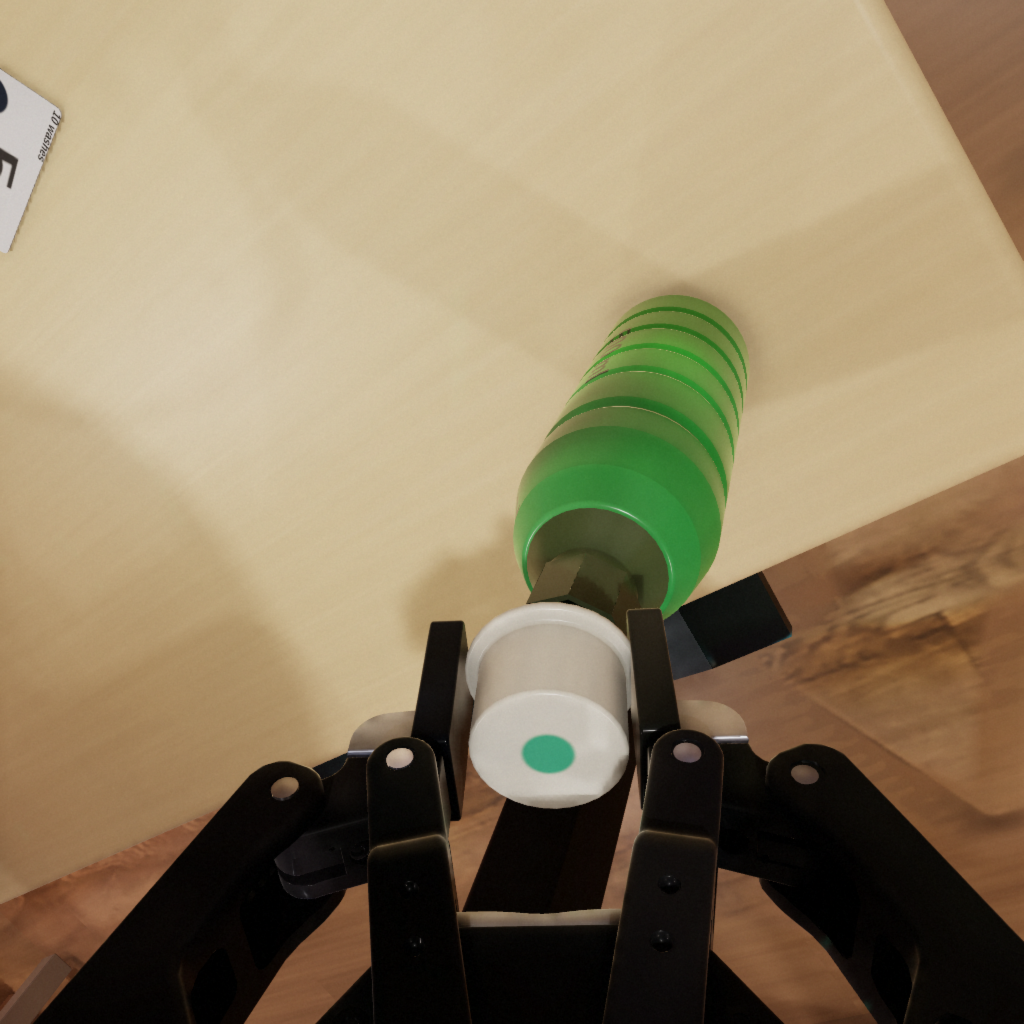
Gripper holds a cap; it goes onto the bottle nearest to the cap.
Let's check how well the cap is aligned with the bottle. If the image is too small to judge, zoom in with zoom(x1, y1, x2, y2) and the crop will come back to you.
zoom(340, 470, 760, 890)
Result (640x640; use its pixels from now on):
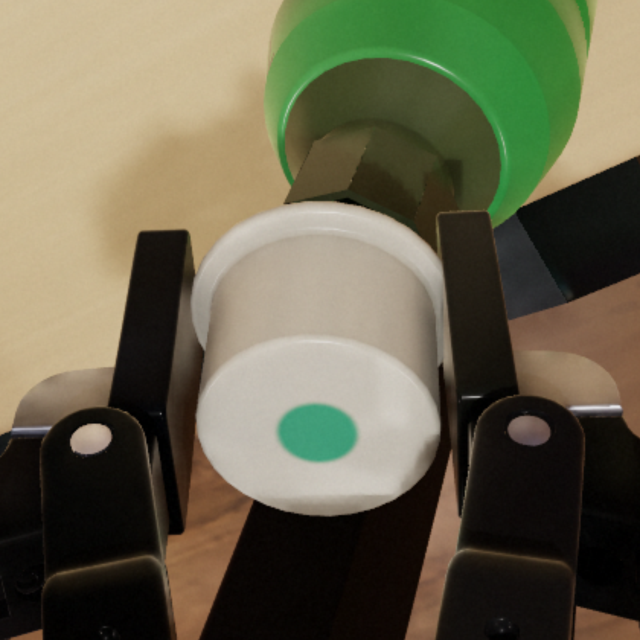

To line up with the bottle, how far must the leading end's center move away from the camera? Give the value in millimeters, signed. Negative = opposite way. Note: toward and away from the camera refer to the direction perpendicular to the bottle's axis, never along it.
17

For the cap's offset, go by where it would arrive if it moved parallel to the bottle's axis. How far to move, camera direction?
17 mm away from the camera.

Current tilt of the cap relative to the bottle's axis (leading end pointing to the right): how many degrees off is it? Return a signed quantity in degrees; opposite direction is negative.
-12

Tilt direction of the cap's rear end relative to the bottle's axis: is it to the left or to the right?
Right
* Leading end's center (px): (323, 306)
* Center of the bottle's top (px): (348, 267)
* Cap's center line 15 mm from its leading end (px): (319, 384)
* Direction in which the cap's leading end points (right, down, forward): [0.07, -0.52, 0.85]
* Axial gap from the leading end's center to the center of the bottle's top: 31 mm
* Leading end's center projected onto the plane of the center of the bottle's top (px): (372, 184)
